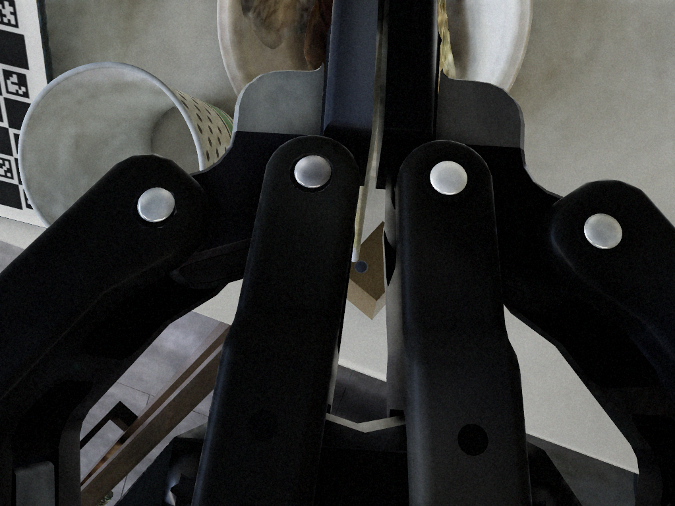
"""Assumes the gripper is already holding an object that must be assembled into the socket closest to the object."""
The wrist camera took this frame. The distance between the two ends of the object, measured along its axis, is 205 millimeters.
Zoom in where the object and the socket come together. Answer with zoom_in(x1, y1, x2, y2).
zoom_in(290, 220, 390, 320)
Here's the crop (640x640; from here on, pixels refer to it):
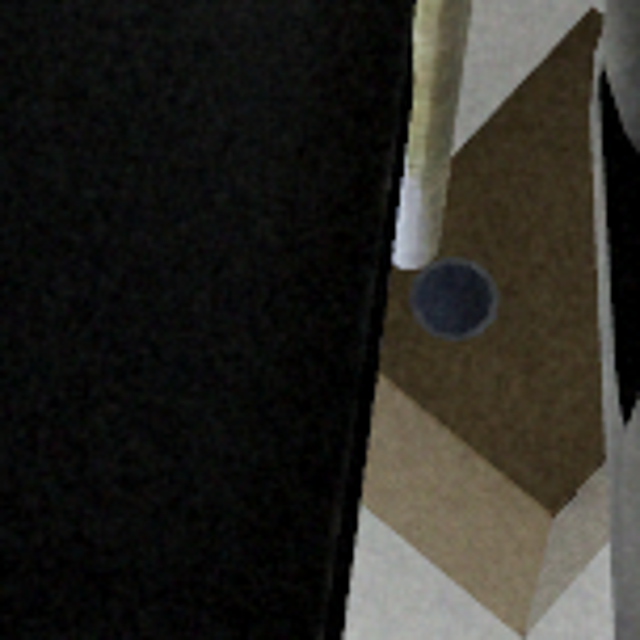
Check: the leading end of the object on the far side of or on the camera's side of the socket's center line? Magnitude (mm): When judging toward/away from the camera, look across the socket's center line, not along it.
4 mm to the camera's side
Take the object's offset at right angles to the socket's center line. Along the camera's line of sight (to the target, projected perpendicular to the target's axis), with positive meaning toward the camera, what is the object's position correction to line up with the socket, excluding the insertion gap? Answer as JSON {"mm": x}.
{"mm": -4}
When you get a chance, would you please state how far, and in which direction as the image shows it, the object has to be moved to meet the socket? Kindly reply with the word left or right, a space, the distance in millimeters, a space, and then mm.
right 4 mm
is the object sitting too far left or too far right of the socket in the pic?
too far left
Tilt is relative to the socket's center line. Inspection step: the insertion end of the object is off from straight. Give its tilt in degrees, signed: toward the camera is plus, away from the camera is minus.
-6°
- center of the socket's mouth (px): (453,298)
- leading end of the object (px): (411,242)
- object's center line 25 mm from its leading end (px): (420,151)
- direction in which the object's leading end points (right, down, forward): [0.00, 0.27, 0.96]
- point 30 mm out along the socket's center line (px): (472,160)
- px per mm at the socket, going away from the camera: 11.2
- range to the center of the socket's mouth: 29.2 cm
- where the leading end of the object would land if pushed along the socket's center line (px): (402,333)
